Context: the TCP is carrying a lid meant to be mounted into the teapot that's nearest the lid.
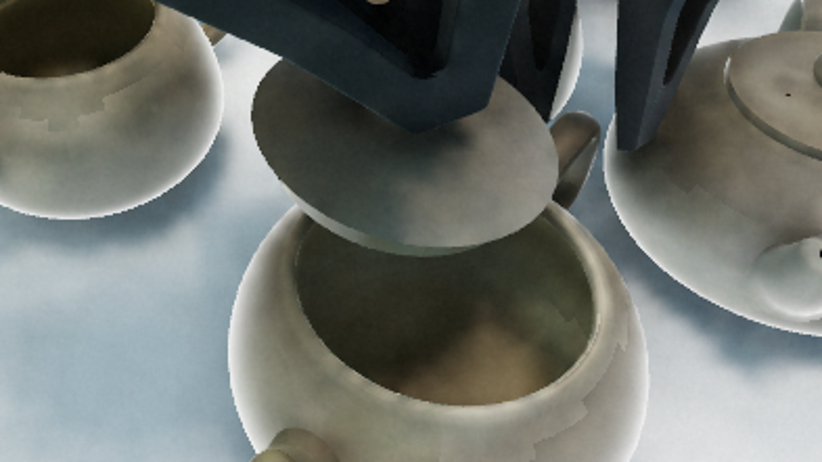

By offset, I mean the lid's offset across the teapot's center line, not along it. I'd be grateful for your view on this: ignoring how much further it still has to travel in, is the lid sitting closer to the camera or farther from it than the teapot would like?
farther
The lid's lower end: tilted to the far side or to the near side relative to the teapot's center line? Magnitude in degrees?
3° to the near side
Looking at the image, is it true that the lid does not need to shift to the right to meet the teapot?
No
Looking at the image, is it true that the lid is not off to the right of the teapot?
Yes
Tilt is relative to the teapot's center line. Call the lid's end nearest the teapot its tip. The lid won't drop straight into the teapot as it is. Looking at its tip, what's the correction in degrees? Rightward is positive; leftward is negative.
+9°
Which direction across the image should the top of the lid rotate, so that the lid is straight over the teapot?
Left
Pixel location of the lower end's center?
[394, 157]
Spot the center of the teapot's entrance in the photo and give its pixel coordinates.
[441, 270]
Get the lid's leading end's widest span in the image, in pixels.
259
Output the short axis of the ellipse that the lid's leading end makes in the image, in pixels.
172
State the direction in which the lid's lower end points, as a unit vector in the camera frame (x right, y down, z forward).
[-0.12, 0.72, 0.69]
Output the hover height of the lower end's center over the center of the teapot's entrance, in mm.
6.9
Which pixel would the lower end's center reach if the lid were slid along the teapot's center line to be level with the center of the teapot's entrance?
[392, 181]
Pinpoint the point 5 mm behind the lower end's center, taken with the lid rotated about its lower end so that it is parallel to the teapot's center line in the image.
[396, 139]
